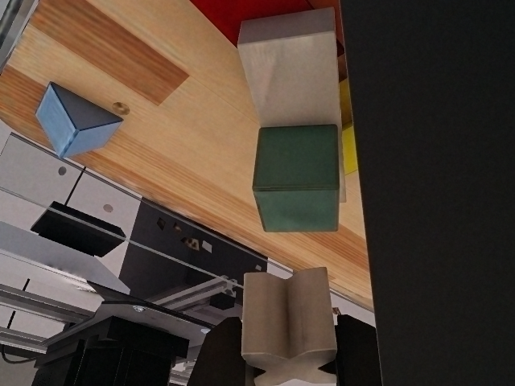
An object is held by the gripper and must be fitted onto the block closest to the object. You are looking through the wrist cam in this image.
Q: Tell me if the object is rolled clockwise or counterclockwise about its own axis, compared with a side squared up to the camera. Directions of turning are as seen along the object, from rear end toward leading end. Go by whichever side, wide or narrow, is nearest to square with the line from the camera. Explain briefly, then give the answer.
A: Across its leading end, its midline runs from (250, 293) to (327, 287)
Square to the camera, that would run from (249, 292) to (327, 289)
So it's rolled about 4° counterclockwise
Answer: counterclockwise
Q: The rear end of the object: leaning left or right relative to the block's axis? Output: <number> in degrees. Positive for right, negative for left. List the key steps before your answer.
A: Leading end at (288, 290)
20 mm back along its center line: (291, 354)
If it were straight, that would be at (286, 357)
The difference has a component of 5.6 px right
At about 3.54 px/mm, that's 5.6 / 3.54 = 1.6 mm
Its rear end leans asin(1.6 / 20) = 5° that way, so its leading end points left
Answer: 5
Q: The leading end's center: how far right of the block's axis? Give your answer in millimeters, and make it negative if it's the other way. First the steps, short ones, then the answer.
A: Leading end at (288, 290), block at (297, 212)
Gap along the axis ≈ 29.0 mm
Pushed straight on, it lands at (291, 212)
Its miss has a component of 6.4 px left
Scale that way ≈ 2.83 px/mm
Offset = 6.4 / 2.83 = 2.3 mm
Answer: -2.3
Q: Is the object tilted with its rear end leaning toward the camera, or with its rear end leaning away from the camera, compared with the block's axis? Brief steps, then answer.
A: If it were straight, the object would be seen about 68° from end-on
It's seen about 60° from end-on
Its rear end leans 68 - 60 = 8° toward the camera, so its leading end points away from the camera
Answer: toward
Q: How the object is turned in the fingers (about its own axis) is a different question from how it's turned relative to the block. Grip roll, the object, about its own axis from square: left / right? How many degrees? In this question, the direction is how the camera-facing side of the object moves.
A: 0°
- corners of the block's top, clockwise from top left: (250, 189), (340, 187), (339, 233), (263, 233)
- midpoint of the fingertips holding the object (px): (292, 338)
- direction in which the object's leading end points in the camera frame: [0.01, -0.72, 0.69]
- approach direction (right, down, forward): [0.08, -0.82, 0.57]
